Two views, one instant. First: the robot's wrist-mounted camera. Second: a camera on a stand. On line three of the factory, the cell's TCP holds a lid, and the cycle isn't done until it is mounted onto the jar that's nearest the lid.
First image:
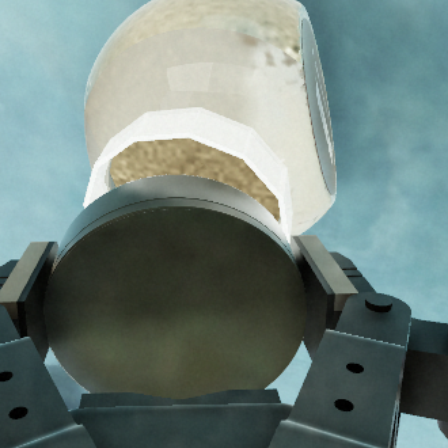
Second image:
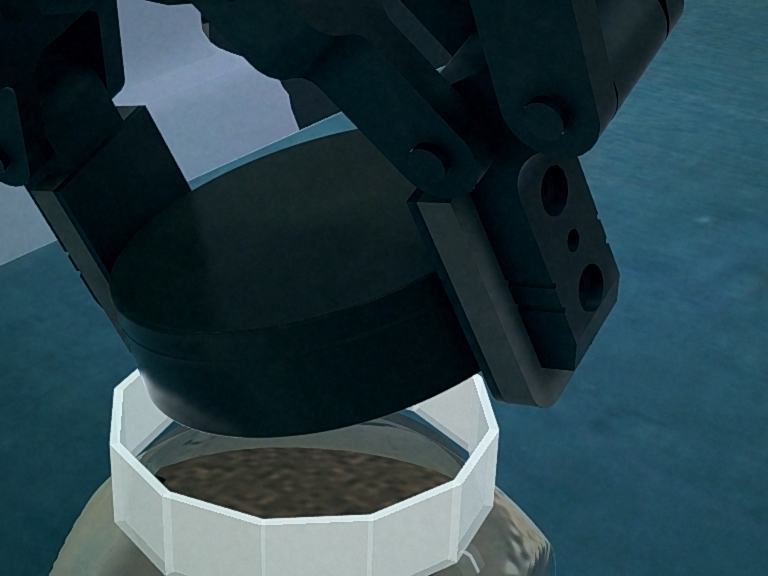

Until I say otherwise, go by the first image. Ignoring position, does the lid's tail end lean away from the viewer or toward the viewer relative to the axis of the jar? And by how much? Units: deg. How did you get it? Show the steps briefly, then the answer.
Leading end at (174, 281)
10 mm back along its center line: (175, 305)
If it were straight, that would be at (165, 309)
The difference has a component of 5.6 px toward the viewer
At about 2.57 px/mm, that's 5.6 / 2.57 = 2.2 mm
Its tail end leans asin(2.2 / 10) = 13° that way, so its leading end points away from the viewer
So: toward, 13°
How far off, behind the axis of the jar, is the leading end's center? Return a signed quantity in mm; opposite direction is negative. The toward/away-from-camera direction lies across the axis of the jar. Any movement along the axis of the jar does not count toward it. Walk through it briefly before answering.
The first image: leading end at (174, 281), jar at (183, 223)
The second image: leading end at (349, 313), jar at (303, 408)
Let g be the gap along the axis, d the offset away from the first image's camera, and s the offset to the right in the first image
s ≈ 2.9 mm
In the first image it looks 15.7 mm out along the axis: 0.66 g + 0.75 d - 0.01 s = 15.7
In the second image it looks 6.9 mm across the axis (right is positive): 0.79 d - 0.62 s = 6.9
Solving: g = 11.3 mm, d = 11.0 mm
So: 11.0
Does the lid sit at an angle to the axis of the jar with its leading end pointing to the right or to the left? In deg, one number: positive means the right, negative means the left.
-12
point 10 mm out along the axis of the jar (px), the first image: (174, 247)
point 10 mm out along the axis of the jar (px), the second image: (304, 351)
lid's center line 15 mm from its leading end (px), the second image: (321, 227)
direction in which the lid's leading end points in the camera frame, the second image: [0.27, 0.86, 0.44]
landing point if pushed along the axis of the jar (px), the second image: (348, 377)
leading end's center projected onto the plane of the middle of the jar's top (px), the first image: (183, 253)
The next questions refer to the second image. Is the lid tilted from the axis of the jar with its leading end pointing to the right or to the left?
right
